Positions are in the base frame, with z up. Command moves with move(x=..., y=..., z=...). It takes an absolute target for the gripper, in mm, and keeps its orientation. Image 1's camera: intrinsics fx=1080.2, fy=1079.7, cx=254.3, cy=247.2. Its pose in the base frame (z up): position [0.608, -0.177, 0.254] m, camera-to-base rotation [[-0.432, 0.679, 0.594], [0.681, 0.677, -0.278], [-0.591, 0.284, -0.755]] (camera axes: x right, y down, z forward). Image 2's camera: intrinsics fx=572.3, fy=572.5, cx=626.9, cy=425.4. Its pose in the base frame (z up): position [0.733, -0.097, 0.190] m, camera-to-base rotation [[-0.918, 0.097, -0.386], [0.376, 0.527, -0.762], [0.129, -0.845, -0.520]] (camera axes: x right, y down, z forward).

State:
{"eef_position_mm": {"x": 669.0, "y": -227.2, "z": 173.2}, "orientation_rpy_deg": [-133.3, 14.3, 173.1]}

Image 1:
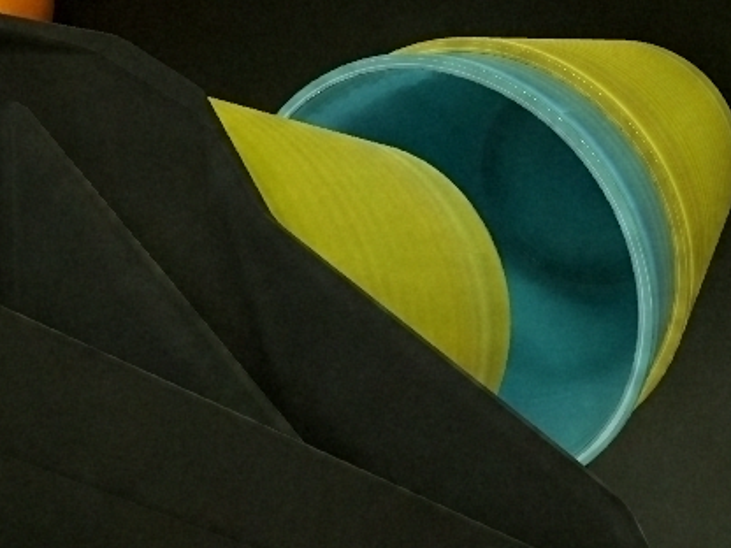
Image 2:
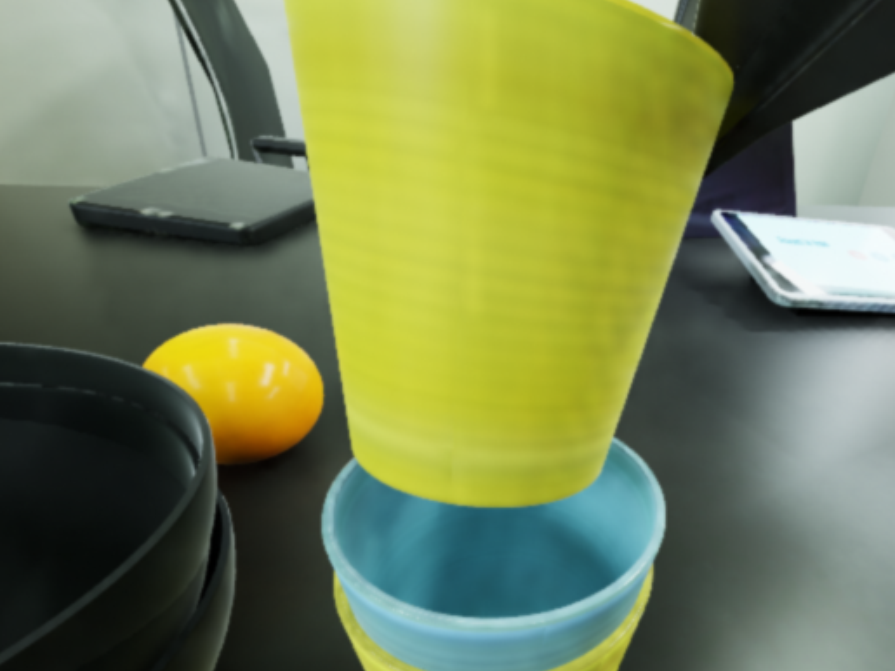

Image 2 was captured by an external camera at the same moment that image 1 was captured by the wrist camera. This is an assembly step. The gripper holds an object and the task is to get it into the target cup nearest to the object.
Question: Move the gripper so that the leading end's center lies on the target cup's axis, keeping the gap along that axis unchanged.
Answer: move(x=664.6, y=-223.9, z=173.2)
